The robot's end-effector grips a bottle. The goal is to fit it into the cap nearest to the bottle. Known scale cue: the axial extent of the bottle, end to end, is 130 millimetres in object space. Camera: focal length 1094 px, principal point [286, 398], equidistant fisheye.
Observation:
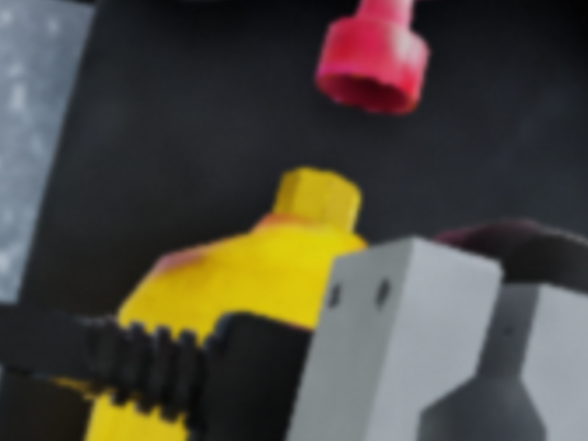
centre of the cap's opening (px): [365, 92]
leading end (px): [321, 187]
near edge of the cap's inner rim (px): [370, 77]
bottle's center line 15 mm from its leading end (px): [303, 259]
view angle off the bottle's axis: 67°
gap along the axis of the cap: 19.3 mm
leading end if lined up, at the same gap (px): [341, 186]
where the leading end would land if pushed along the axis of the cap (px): [346, 94]
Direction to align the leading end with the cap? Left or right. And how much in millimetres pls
3.5 mm right
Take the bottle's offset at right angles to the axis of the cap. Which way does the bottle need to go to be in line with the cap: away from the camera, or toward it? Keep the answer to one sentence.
It needs to go toward the camera.
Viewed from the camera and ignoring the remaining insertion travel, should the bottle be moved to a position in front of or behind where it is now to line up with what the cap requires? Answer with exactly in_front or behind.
in_front
